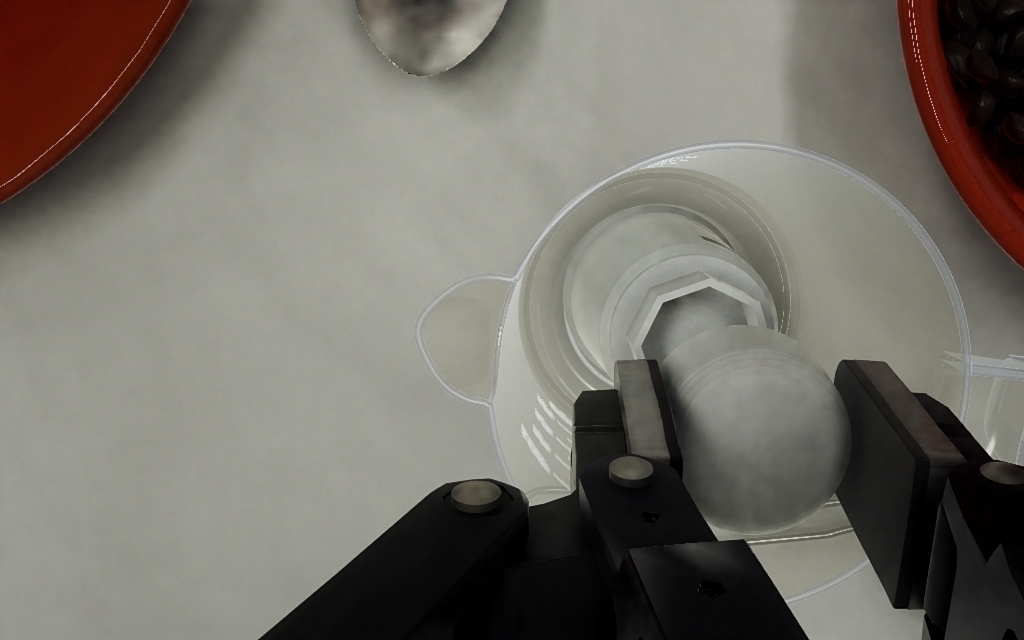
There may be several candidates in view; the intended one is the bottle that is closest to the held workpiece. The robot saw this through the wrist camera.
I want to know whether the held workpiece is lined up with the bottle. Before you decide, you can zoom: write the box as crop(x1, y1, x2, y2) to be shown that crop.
crop(550, 110, 980, 540)
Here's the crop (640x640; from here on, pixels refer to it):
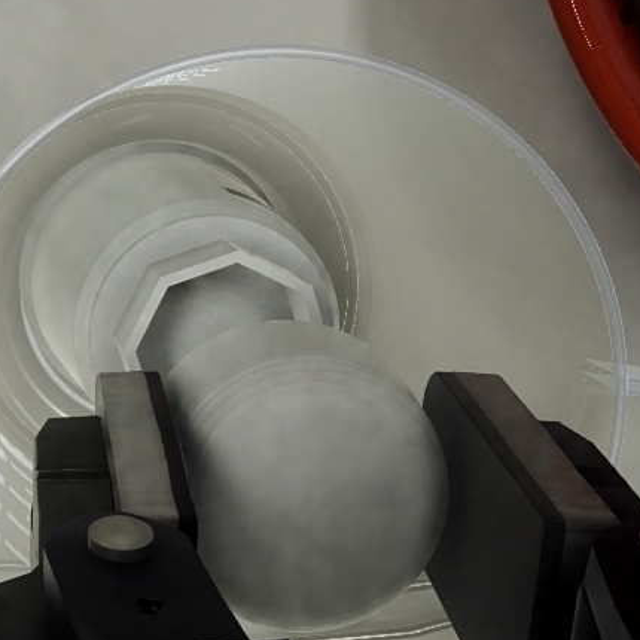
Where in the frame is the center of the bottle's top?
x=229, y=355
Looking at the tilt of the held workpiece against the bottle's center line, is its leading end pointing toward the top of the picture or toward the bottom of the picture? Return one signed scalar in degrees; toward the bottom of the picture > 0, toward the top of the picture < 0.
2
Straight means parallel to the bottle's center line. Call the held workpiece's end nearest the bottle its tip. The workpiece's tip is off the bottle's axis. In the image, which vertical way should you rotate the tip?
Up
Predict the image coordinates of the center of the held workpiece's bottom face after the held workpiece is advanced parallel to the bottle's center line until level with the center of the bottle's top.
x=236, y=410
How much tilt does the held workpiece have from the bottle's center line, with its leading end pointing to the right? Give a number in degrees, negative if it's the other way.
2
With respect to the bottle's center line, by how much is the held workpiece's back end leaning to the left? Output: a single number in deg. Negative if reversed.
2
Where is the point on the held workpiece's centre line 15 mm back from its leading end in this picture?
x=309, y=500
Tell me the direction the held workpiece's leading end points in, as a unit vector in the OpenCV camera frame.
[0.03, -0.13, 0.99]
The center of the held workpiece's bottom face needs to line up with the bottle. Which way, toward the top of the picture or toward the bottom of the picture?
up
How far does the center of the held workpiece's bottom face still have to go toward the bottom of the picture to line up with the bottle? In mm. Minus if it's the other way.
-7.0
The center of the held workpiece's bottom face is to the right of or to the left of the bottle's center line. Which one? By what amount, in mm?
right, 1.1 mm
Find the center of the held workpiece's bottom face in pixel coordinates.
x=281, y=465
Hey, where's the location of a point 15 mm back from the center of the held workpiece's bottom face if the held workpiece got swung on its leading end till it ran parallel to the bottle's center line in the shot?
x=314, y=506
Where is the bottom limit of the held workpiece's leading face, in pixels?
x=276, y=608
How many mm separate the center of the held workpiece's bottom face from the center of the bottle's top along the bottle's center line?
25.3 mm
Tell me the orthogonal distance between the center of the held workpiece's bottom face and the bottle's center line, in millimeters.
7.1 mm
